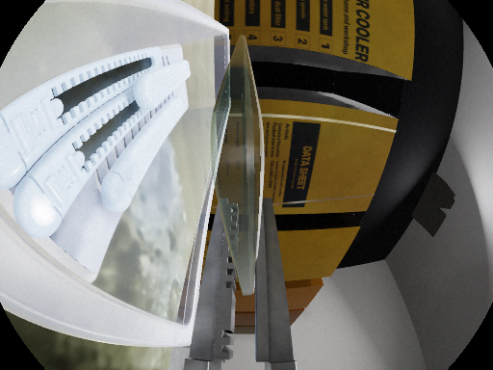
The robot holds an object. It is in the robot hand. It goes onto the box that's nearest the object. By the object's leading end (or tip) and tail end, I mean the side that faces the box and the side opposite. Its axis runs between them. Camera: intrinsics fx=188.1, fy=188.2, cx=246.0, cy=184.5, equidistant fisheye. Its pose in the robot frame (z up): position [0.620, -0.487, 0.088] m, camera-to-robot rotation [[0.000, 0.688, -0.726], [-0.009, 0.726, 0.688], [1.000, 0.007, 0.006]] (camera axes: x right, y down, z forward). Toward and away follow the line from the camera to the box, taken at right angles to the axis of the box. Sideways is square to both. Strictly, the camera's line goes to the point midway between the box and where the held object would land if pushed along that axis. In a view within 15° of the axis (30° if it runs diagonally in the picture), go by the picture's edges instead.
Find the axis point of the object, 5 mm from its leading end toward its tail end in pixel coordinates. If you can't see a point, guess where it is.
[245, 104]
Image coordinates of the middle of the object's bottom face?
[239, 104]
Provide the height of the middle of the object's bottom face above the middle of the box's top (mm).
18
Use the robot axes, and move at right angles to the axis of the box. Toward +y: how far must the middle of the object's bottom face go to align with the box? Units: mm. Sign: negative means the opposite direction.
-17
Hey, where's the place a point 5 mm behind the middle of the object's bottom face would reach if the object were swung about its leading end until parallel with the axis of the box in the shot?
[245, 104]
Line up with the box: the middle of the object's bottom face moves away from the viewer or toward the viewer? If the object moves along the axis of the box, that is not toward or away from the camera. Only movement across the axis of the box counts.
toward
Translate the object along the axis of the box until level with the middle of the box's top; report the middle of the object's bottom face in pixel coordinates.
[219, 105]
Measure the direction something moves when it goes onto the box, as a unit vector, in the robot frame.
[0.00, 0.00, -1.00]
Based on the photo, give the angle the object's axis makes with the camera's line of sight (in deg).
88.4
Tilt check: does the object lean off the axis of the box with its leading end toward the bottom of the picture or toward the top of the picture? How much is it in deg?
2.0° down
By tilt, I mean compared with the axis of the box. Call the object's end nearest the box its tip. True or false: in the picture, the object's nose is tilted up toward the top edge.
False
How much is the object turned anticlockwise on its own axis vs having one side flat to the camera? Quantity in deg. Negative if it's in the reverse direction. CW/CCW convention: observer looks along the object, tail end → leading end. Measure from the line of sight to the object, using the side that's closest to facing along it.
23.5
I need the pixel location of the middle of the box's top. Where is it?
[214, 95]
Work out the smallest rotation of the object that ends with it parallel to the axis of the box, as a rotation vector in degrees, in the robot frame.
[-2, 1, 0]
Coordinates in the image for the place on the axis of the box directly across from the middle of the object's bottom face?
[238, 94]
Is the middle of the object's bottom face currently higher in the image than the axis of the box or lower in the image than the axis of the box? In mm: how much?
9 mm lower
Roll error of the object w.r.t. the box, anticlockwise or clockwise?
anticlockwise
